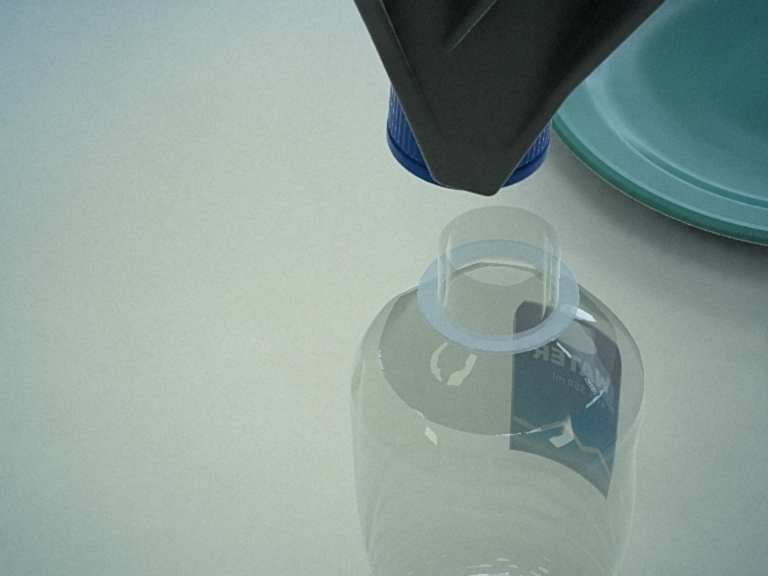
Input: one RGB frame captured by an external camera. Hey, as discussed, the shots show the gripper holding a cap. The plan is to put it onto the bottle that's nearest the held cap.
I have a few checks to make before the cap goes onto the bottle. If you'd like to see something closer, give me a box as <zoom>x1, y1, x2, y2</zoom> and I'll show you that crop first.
<zoom>310, 60, 600, 350</zoom>
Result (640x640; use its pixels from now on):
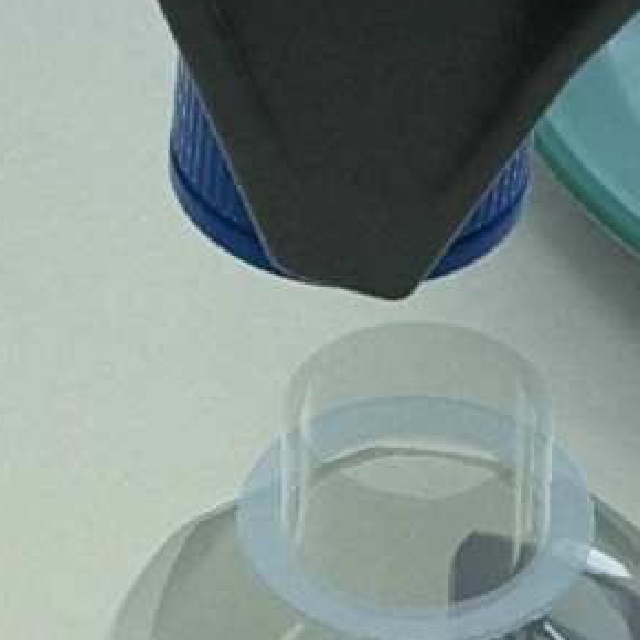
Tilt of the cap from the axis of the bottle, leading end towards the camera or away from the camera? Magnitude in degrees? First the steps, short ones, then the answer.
If it were straight, the cap would be seen about 50° from end-on
It's seen about 51° from end-on
Its back end leans 51 - 50 = 1° away from the camera, so its leading end points towards the camera
Answer: 1 deg towards
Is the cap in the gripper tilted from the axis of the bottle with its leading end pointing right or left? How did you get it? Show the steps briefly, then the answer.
Leading end at [348, 173]
10 mm back along its center line: [357, 79]
If it were straight, that would be at [348, 79]
The difference has a component of 8.3 px right
At about 12.18 px/mm, that's 8.3 / 12.18 = 0.7 mm
Its back end leans asin(0.7 / 10) = 4° that way, so its leading end points left
Answer: left
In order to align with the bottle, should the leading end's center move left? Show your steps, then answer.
Leading end at [348, 173], bottle at [417, 411]
Gap along the axis ≈ 28.0 mm
Pushed straight on, it lands at [347, 418]
Its miss has a component of 70.4 px left
Scale that way ≈ 11.41 px/mm
Offset = 70.4 / 11.41 = 6.2 mm
Answer: no
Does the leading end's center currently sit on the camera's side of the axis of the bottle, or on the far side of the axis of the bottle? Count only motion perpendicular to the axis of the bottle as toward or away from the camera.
camera's side
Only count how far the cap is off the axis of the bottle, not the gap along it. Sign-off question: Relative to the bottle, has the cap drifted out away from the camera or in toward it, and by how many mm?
In toward the camera, 0.9 mm
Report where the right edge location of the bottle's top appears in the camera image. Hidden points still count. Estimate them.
[555, 413]
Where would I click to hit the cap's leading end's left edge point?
[168, 162]
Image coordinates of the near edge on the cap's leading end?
[346, 291]
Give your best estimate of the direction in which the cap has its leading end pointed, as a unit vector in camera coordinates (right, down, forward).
[-0.04, 0.72, 0.69]
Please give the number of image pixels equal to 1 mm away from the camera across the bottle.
7.8
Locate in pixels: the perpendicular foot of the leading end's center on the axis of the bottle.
[422, 166]
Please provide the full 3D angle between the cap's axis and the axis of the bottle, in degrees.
4
